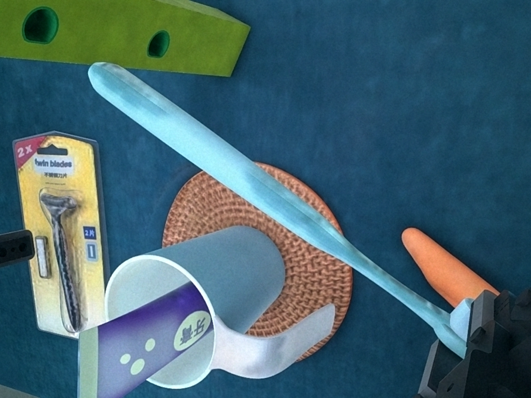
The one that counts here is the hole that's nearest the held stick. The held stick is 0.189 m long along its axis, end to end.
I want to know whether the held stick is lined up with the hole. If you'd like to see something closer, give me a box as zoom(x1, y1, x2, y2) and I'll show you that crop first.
zoom(0, 0, 230, 230)
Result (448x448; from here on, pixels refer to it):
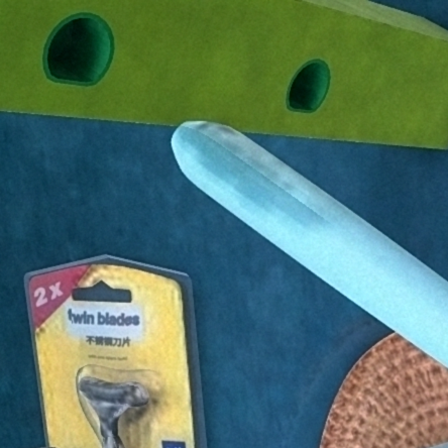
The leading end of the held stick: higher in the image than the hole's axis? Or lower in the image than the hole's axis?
lower
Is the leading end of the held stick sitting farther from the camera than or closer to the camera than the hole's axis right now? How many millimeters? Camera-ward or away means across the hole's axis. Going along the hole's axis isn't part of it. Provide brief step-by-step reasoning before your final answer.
Leading end at [183, 135], hole at [79, 53]
Gap along the axis ≈ 29.7 mm
Pushed straight in, it lands at [85, 72]
Its miss has a component of 15.1 px farther from the camera
Scale that way ≈ 3.84 px/mm
Offset = 15.1 / 3.84 = 3.9 mm
Final answer: farther, 3.9 mm
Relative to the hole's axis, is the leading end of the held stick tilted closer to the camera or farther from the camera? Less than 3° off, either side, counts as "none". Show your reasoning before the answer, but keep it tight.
Leading end at [183, 135]
50 mm back along its center line: [374, 274]
If it were straight, that would be at [367, 253]
The difference has a component of 20.8 px farther from the camera
At about 2.46 px/mm, that's 20.8 / 2.46 = 8.5 mm
Its tail end leans asin(8.5 / 50) = 10° that way, so its leading end points closer to the camera
Final answer: closer
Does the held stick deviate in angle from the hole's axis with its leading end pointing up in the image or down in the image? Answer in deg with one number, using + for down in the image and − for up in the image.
-3
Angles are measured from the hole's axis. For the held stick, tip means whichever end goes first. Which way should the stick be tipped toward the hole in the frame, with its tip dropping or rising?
dropping
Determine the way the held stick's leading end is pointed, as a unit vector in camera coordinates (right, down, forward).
[-0.80, -0.58, 0.13]
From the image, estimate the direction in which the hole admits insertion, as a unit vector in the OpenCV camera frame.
[-0.80, -0.52, 0.30]
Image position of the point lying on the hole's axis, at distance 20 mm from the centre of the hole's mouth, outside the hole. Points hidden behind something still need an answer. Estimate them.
[145, 95]
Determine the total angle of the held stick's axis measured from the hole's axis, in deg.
10°
